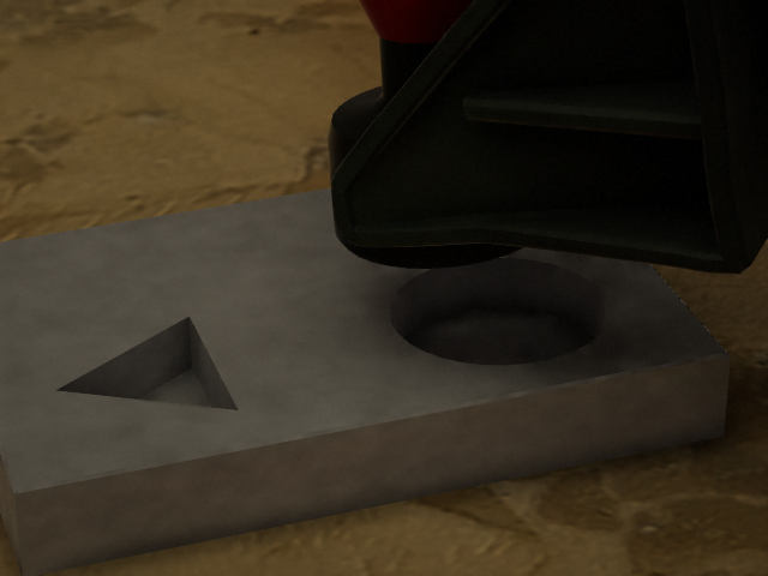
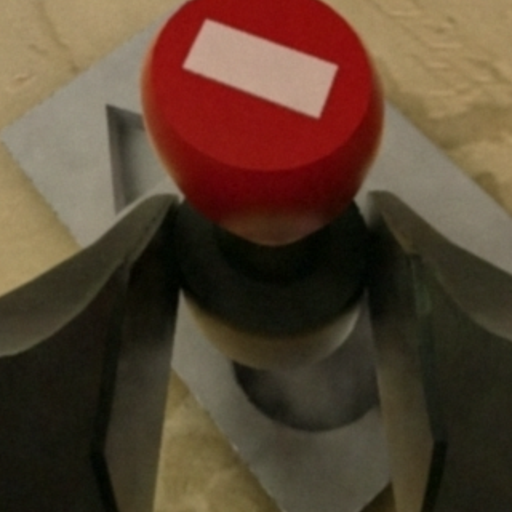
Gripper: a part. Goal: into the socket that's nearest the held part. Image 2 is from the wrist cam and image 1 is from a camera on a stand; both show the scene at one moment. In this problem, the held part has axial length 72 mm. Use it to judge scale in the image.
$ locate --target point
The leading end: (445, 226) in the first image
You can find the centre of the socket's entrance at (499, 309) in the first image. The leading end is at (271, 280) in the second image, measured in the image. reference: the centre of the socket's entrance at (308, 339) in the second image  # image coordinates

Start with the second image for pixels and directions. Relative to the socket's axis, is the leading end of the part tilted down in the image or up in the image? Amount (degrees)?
5.9 degrees down

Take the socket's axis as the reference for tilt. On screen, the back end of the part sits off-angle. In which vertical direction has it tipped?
Up

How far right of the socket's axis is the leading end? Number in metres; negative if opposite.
-0.007

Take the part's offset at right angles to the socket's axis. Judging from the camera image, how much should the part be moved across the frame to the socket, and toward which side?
7 mm toward the right

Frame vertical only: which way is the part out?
Toward the top

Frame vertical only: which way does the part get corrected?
Toward the bottom

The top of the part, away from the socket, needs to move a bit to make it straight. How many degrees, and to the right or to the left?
2.9° to the left

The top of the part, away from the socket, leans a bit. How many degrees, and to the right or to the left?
2.9° to the right
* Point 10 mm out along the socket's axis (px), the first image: (500, 262)
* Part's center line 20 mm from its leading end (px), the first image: (437, 122)
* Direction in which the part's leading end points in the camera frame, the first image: [0.08, 0.90, 0.44]
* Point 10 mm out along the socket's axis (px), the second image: (305, 330)
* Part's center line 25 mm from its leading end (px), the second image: (265, 229)
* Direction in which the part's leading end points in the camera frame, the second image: [0.02, 0.51, 0.86]
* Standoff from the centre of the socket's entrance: 0.019 m
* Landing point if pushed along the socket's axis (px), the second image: (279, 303)
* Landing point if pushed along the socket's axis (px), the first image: (444, 318)

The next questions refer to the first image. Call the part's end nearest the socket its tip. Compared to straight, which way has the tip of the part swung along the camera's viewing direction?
Toward the camera

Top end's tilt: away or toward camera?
away
